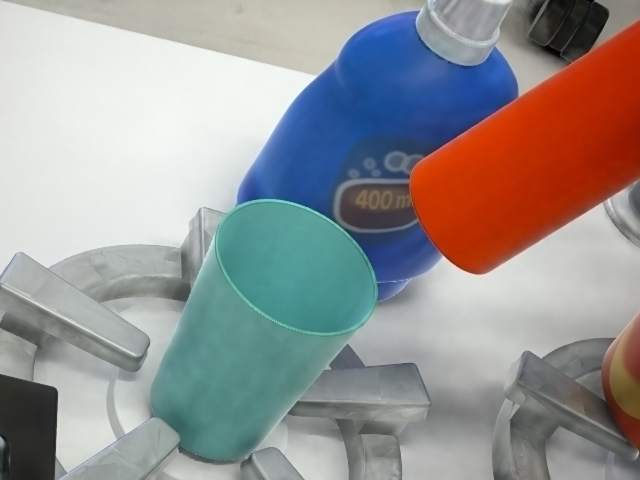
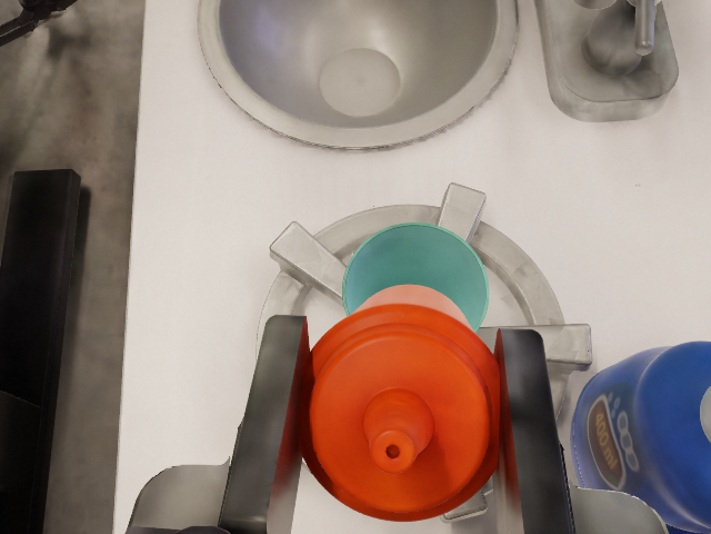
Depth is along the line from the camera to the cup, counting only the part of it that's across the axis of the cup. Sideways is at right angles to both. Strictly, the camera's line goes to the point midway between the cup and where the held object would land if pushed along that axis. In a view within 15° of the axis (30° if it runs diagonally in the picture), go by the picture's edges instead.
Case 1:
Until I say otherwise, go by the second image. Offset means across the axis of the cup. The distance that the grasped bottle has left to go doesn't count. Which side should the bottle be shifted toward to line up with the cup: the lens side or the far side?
the far side

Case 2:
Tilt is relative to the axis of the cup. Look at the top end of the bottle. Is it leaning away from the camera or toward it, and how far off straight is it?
Toward the camera, 22 degrees

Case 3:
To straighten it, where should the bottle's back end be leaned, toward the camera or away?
It should be leaned away from the camera.

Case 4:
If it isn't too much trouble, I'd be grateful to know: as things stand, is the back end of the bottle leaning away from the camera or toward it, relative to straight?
Toward
